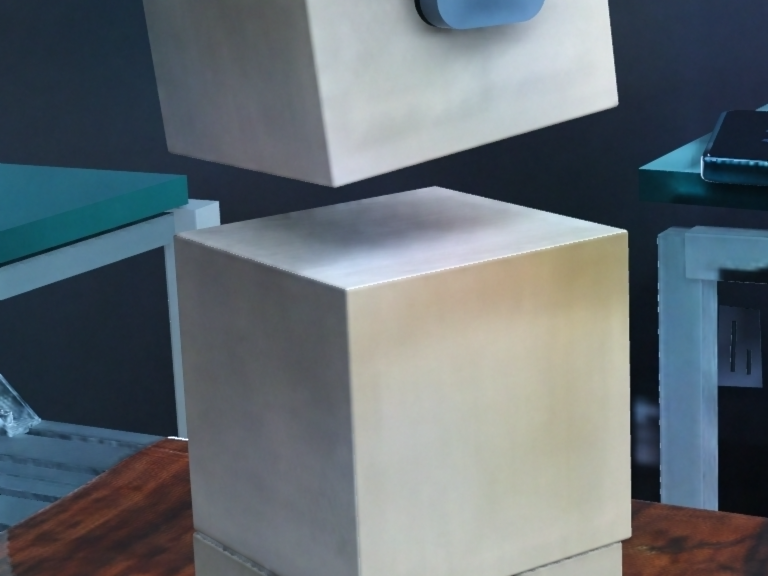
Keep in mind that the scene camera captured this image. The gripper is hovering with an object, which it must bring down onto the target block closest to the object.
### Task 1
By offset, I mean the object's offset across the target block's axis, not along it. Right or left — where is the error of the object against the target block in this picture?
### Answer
Left
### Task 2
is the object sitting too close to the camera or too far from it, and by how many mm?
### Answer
too far from the camera, 3.7 mm
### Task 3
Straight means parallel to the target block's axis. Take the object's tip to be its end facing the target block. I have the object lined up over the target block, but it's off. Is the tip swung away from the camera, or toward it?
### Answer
Away from the camera.
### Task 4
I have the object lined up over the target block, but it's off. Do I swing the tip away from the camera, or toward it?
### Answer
Toward the camera.
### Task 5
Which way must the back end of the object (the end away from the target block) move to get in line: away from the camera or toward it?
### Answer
Away from the camera
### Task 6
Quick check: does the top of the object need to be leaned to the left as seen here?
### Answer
No.
